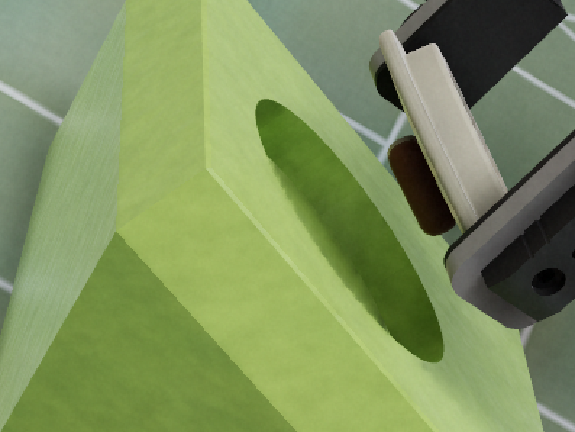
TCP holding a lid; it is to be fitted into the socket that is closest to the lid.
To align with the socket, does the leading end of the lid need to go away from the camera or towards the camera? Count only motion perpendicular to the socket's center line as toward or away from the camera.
Away
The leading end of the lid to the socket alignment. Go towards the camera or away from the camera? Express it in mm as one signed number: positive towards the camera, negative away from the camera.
-5.0
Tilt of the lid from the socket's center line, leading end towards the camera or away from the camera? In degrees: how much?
Towards, 8°
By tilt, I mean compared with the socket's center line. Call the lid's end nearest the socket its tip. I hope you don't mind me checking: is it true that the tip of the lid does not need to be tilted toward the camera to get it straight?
Yes
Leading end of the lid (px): (404, 194)
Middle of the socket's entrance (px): (351, 229)
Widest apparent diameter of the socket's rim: 316 px
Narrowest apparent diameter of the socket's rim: 71 px
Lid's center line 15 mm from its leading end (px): (473, 161)
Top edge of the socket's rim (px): (261, 99)
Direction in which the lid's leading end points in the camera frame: [-0.90, 0.43, 0.04]
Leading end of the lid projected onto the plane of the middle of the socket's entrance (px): (347, 233)
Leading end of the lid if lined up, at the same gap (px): (408, 190)
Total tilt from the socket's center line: 12°
